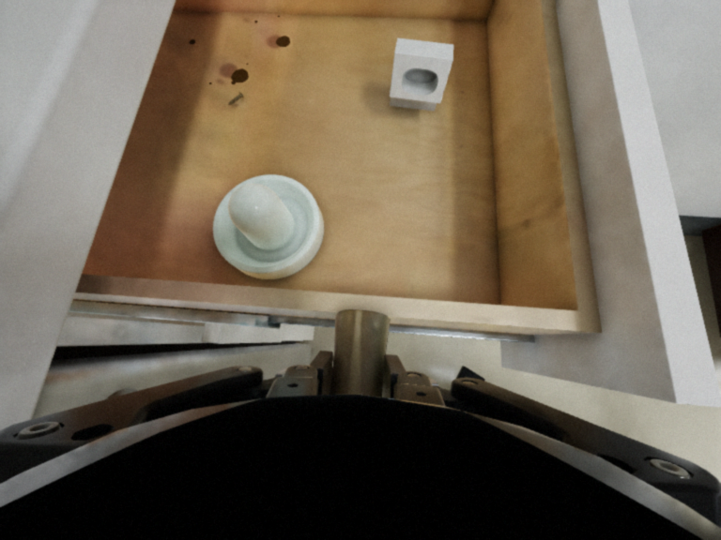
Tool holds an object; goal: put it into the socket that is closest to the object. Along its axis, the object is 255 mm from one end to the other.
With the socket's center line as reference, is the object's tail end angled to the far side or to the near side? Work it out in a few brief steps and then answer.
If it were straight, the object would be seen about 73° from end-on
It's seen about 60° from end-on
Its tail end leans 73 - 60 = 13° to the near side, so its leading end points to the far side
Final answer: Near side
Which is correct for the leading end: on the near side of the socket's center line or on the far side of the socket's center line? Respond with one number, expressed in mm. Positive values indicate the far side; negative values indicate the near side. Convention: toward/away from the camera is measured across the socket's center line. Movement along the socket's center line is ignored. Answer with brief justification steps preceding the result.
Leading end at x=362, y=317, socket at x=419, y=82
Gap along the axis ≈ 227.9 mm
Pushed straight in, it lands at x=400, y=96
Its miss has a component of 15.8 px to the far side
Scale that way ≈ 1.11 px/mm
Offset = 15.8 / 1.11 = 14.2 mm
Final answer: 14.2
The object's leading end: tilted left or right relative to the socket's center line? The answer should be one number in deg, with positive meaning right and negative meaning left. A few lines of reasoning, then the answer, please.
Leading end at x=362, y=317
30 mm back along its center line: x=358, y=367
If it were straight, that would be at x=354, y=370
The difference has a component of 4.3 px right
At about 1.86 px/mm, that's 4.3 / 1.86 = 2.3 mm
Its tail end leans asin(2.3 / 30) = 4° that way, so its leading end points left
Final answer: -4
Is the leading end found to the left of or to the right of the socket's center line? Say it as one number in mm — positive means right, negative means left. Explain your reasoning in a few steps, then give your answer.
Leading end at x=362, y=317, socket at x=419, y=82
Gap along the axis ≈ 227.9 mm
Pushed straight in, it lands at x=400, y=96
Its miss has a component of 17.3 px left
Scale that way ≈ 1.05 px/mm
Offset = 17.3 / 1.05 = 16.5 mm
Final answer: -16.5
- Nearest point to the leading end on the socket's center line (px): x=392, y=314
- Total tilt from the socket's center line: 14°
